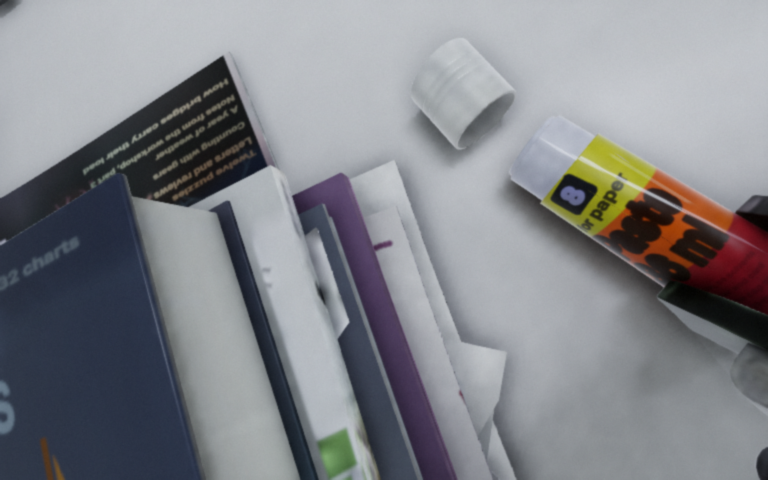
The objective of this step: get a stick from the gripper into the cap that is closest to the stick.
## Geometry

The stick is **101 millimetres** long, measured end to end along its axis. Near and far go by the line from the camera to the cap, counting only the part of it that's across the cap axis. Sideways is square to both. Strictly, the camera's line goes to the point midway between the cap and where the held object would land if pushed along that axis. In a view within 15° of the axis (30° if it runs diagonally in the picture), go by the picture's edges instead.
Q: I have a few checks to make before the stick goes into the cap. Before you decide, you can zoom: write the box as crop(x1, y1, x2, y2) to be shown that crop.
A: crop(338, 0, 768, 430)
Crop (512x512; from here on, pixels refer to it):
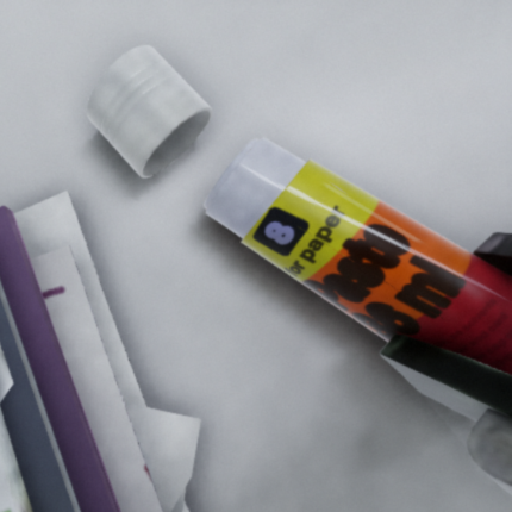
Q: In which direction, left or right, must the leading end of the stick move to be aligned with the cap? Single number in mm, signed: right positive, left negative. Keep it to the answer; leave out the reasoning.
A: -5.5
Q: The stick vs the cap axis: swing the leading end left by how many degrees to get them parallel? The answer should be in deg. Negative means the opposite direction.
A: -13
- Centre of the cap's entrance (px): (175, 145)
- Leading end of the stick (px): (228, 173)
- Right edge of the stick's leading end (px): (255, 137)
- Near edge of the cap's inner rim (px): (166, 137)
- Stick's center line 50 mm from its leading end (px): (381, 270)
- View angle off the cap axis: 74°
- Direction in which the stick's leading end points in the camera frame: [-0.74, -0.62, 0.27]
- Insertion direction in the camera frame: [-0.59, -0.78, 0.20]
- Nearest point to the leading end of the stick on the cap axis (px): (213, 185)
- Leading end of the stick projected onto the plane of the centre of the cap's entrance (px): (189, 133)
